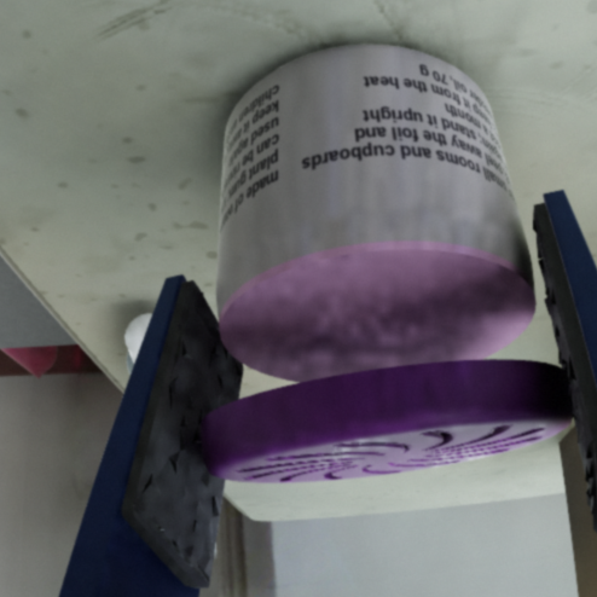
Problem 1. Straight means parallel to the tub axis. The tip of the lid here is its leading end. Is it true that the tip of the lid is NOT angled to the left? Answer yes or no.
no

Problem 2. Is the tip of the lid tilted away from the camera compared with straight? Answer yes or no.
no

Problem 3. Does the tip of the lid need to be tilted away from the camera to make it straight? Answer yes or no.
yes

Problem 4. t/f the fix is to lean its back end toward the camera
true
